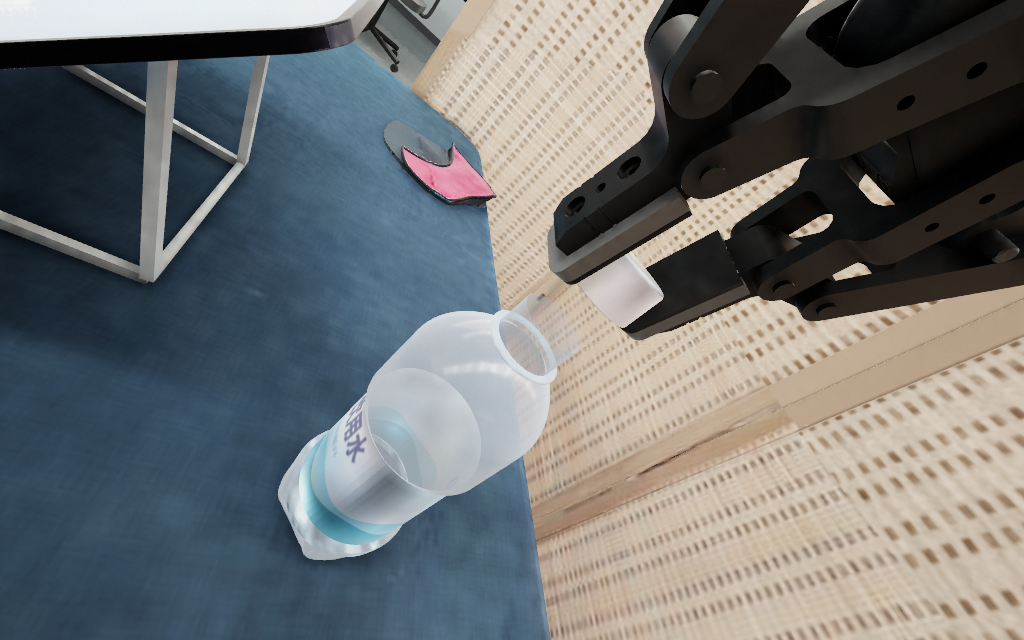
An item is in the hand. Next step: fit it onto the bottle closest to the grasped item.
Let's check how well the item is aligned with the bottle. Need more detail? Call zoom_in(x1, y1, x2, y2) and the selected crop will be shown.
zoom_in(420, 170, 680, 430)
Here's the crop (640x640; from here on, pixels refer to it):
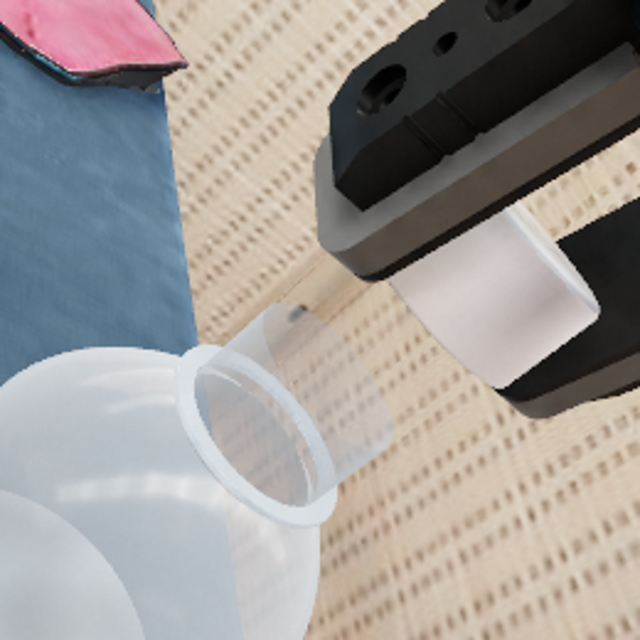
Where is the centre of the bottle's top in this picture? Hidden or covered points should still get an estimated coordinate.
x=261, y=430
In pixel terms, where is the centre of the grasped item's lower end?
x=428, y=295
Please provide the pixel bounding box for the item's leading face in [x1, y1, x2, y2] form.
[349, 205, 505, 388]
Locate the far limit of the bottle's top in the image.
x=297, y=400
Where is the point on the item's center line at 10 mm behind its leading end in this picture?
x=491, y=244
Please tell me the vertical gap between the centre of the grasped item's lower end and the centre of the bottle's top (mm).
31.6
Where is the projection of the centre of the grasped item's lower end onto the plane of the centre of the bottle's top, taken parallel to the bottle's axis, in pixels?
x=260, y=433
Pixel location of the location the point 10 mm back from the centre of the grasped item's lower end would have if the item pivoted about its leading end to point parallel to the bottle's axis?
x=490, y=244
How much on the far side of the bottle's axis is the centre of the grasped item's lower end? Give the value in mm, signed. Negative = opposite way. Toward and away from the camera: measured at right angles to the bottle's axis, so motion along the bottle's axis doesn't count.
-0.6
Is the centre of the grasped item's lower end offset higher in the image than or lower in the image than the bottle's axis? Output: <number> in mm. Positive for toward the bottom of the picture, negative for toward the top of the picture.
0.2
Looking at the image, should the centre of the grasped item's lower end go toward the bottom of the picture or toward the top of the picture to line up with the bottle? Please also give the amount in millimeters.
0.2 mm up
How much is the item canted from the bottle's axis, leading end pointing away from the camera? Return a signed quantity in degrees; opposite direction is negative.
-5
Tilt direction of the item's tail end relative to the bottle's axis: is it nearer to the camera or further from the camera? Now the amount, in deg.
5 deg further
